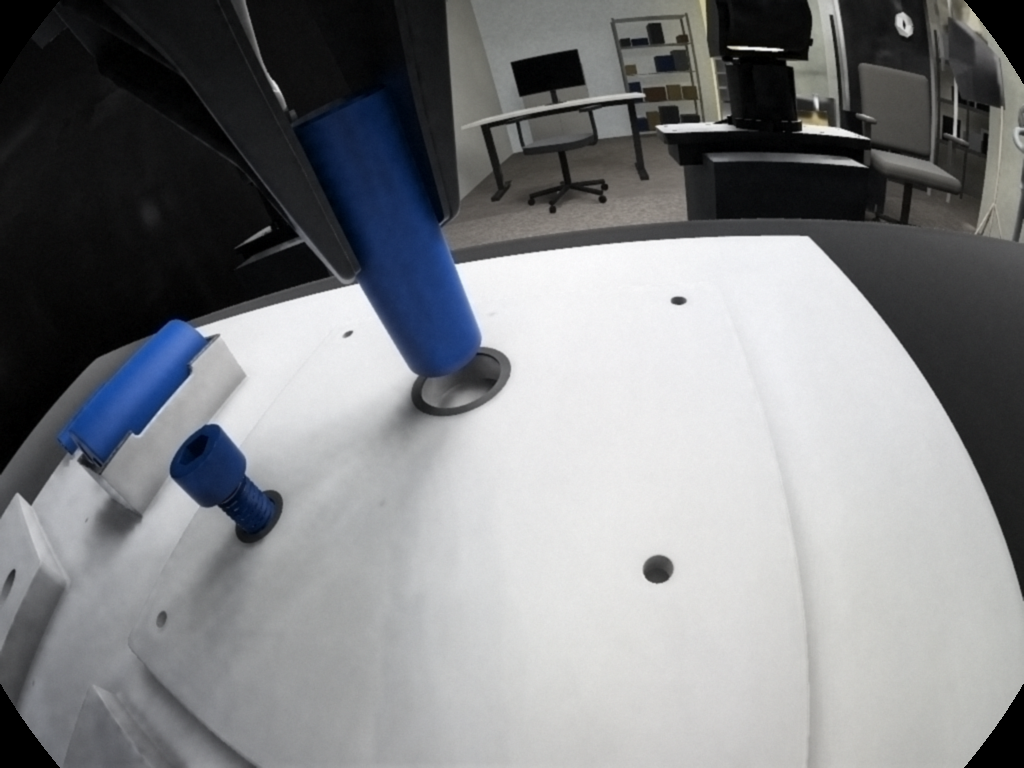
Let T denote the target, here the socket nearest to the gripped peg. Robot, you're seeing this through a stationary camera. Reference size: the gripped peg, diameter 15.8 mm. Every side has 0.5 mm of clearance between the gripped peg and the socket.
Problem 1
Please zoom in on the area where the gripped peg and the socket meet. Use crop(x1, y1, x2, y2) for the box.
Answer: crop(280, 20, 750, 490)
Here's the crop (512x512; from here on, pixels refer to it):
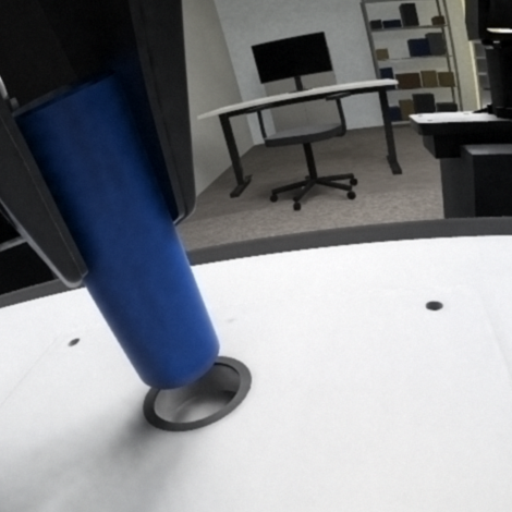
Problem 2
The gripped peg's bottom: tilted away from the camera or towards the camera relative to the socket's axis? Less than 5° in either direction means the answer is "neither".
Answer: away
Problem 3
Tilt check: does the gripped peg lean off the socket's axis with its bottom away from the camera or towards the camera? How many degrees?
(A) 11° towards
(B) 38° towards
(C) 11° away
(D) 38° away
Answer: C
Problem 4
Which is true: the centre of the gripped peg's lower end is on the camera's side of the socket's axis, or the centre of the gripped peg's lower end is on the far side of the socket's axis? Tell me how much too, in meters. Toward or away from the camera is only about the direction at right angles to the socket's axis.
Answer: far side, 0.002 m
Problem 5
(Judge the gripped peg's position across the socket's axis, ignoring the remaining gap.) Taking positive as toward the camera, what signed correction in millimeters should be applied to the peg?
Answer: +2 mm
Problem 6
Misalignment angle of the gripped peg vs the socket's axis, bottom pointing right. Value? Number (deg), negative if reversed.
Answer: +3
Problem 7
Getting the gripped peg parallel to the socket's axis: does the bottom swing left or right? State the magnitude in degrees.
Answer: left, 3°
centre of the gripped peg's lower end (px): (178, 356)
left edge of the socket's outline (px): (153, 408)
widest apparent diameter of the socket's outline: 92 px
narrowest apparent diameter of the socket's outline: 53 px
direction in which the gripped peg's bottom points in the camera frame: [0.22, 0.61, 0.76]
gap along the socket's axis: 0.007 m
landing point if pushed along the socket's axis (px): (190, 385)
